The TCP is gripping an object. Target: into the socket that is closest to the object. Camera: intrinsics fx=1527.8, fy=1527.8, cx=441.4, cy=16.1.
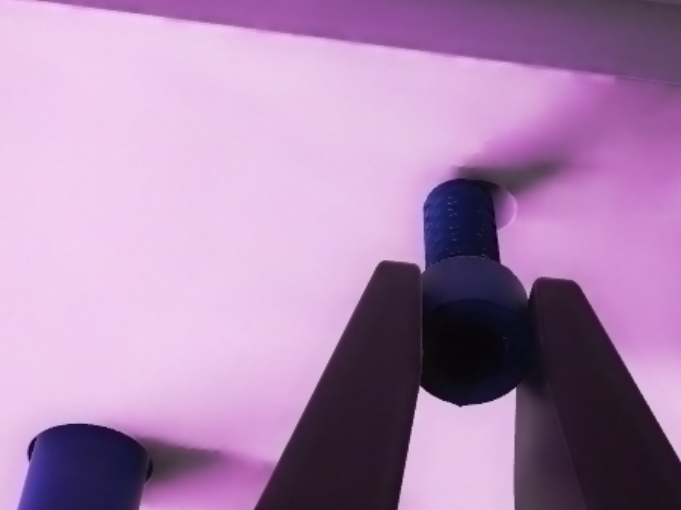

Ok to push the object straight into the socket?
No. Tilt the object's tail end 3° left and 17° away from the camera, pivoting on its leading end. Shift the object 2.1 mm right and 2.8 mm away from the camera. Then slide it straight in.
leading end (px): (458, 207)
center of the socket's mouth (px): (476, 208)
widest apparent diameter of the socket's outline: 77 px
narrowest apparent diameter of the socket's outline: 53 px
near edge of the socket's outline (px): (477, 181)
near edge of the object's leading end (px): (458, 175)
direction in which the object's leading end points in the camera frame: [-0.03, -0.38, 0.92]
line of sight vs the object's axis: 30°
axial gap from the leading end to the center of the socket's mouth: 2.5 mm
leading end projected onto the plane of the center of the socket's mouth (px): (459, 190)
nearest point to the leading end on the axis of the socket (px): (476, 224)
